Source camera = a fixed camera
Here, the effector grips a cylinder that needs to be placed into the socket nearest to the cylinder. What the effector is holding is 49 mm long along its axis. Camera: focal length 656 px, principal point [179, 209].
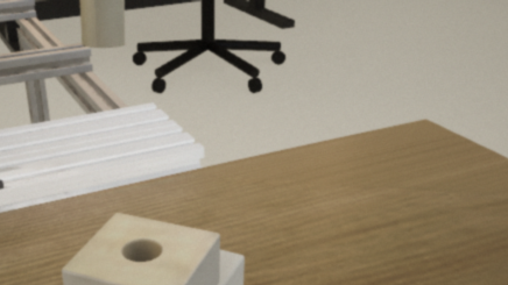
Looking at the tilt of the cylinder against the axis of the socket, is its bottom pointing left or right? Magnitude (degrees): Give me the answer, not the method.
left, 3°
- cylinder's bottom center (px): [103, 44]
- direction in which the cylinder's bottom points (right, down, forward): [-0.01, 0.92, 0.39]
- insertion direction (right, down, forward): [0.02, 0.87, 0.50]
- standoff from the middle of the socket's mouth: 51.3 mm
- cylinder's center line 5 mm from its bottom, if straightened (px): [101, 19]
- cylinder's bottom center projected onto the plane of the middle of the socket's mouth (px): [120, 253]
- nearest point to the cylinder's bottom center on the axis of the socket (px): [128, 41]
